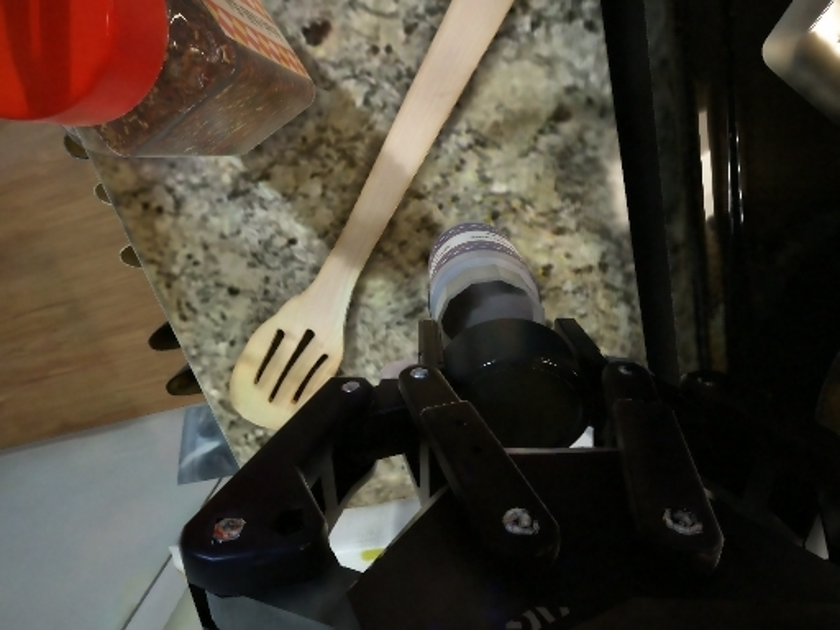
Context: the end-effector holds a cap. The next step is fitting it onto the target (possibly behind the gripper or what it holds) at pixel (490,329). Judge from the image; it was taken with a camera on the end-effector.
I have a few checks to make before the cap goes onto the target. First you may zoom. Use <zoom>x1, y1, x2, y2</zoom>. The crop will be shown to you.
<zoom>380, 260, 630, 510</zoom>
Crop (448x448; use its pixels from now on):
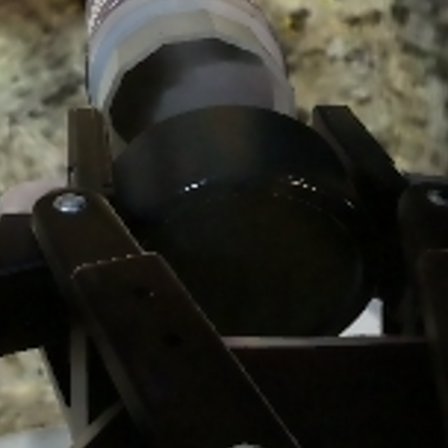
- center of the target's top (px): (197, 126)
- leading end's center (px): (220, 201)
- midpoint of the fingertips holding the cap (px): (203, 146)
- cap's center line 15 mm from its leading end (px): (236, 257)
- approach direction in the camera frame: [0.03, -0.34, 0.94]
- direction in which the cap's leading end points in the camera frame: [-0.02, -0.53, 0.85]
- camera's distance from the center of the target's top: 16.4 cm
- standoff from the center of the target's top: 13.8 mm
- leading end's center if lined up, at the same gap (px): (206, 154)
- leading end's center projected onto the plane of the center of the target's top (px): (211, 170)
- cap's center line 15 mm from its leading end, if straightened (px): (232, 242)
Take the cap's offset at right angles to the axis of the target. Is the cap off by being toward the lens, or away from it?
Away from the lens, 10.0 mm.
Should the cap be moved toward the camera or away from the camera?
toward the camera
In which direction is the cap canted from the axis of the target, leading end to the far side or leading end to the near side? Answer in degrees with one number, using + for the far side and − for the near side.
-13
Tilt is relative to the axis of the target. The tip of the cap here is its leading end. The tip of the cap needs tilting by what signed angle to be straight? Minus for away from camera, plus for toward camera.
-13°
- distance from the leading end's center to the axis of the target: 10.0 mm
